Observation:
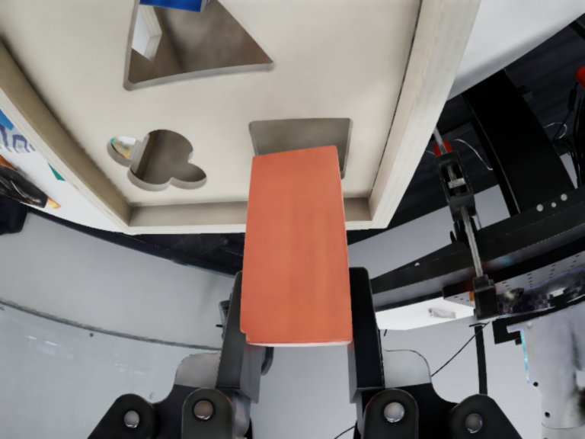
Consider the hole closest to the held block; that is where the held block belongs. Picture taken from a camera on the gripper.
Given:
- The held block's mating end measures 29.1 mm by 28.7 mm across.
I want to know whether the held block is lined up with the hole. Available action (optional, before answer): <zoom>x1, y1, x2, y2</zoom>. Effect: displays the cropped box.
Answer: <zoom>150, 99, 490, 439</zoom>
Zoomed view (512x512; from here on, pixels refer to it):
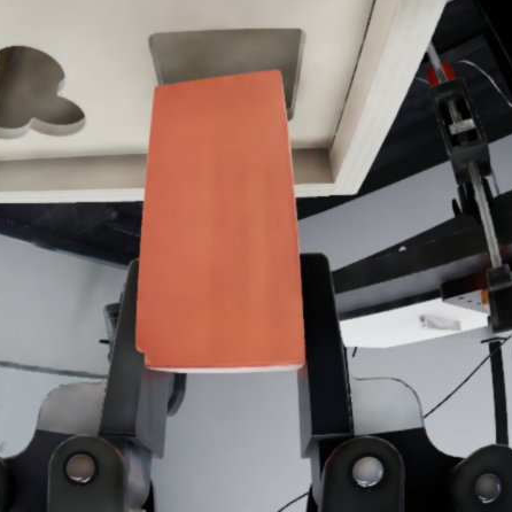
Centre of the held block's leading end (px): [227, 112]
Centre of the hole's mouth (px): [228, 81]
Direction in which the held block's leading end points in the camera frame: [-0.01, -0.89, 0.45]
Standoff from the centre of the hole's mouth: 6.5 mm
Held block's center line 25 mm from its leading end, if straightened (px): [228, 205]
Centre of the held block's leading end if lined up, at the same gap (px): [229, 102]
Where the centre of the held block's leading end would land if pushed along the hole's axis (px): [227, 92]
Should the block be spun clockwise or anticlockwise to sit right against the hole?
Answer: clockwise
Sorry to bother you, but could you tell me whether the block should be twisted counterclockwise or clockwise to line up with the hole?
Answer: Clockwise
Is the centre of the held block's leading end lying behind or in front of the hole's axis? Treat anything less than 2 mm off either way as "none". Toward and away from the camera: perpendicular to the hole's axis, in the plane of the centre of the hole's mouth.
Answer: Behind
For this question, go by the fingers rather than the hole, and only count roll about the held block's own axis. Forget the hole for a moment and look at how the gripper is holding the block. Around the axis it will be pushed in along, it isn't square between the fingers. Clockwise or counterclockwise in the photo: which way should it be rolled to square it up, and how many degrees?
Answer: clockwise, 7 degrees
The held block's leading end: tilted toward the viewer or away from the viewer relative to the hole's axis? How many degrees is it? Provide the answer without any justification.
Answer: 1 degree toward
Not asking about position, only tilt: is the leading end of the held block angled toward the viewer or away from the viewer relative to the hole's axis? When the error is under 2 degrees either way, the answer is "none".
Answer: none
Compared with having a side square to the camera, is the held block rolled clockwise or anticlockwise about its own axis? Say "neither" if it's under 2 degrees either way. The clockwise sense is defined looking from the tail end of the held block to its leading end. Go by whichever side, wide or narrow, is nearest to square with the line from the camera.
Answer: Anticlockwise
